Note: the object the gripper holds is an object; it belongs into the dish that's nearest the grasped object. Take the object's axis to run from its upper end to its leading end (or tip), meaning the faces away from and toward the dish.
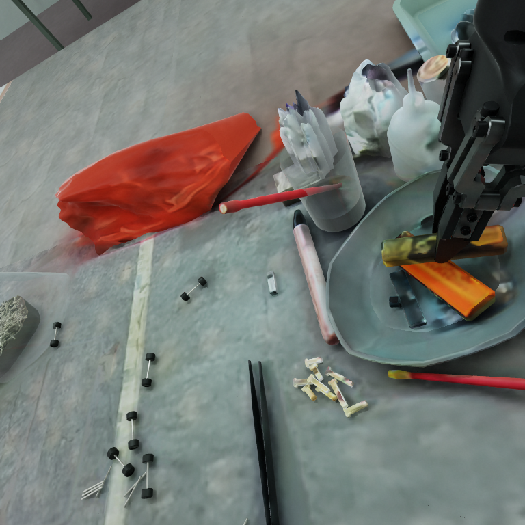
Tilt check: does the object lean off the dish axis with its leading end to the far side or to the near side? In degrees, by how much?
0°

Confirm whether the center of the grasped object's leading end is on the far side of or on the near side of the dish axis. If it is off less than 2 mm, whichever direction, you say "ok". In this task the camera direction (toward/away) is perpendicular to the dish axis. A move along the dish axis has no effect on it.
far side

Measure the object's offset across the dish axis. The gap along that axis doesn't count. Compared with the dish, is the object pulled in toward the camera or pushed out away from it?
Pushed out

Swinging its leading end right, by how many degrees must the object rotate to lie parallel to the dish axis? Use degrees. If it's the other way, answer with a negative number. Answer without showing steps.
+2

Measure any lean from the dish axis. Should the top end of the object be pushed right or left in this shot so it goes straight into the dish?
Left.

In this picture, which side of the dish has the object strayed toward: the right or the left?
It has strayed toward the right.

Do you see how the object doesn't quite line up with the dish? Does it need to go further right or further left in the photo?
It needs to go further left.
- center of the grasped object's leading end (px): (440, 249)
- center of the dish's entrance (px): (428, 258)
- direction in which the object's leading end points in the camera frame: [0.39, 0.50, 0.77]
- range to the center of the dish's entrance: 28.5 cm
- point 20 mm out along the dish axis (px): (425, 242)
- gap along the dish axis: 2.9 mm
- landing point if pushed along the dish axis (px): (440, 251)
